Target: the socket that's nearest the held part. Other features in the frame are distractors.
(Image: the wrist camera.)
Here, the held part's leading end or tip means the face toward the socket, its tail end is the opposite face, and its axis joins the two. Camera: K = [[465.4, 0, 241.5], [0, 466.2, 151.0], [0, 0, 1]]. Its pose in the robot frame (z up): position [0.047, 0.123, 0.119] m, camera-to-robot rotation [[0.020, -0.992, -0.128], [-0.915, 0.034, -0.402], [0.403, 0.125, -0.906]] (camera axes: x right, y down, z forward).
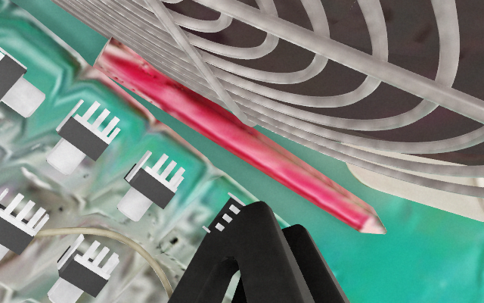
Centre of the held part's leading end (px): x=224, y=216
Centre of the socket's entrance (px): x=214, y=225
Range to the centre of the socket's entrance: 12.1 cm
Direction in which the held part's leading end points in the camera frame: [-0.56, -0.29, 0.78]
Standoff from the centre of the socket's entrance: 2.2 mm
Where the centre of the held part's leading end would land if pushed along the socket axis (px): x=221, y=214
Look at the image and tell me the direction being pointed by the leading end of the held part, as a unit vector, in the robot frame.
[0.17, 0.19, -0.97]
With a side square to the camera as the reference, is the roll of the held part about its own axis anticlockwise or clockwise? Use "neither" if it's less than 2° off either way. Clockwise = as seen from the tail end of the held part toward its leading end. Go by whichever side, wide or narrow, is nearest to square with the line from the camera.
neither
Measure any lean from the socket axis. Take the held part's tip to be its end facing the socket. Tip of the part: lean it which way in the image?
Right
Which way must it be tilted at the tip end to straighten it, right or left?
right
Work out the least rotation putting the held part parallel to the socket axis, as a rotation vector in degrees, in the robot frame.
[-11, 10, 0]
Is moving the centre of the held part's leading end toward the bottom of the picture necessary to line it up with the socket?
Yes
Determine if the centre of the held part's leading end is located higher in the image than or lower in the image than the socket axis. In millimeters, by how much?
Higher, 2.8 mm
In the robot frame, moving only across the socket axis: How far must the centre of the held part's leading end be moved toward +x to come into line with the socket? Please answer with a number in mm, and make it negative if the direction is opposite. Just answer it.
-2.9
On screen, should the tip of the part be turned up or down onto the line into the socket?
down
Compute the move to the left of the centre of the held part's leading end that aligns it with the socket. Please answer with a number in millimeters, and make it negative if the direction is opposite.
2.0
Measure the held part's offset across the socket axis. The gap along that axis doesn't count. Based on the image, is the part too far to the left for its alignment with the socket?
No
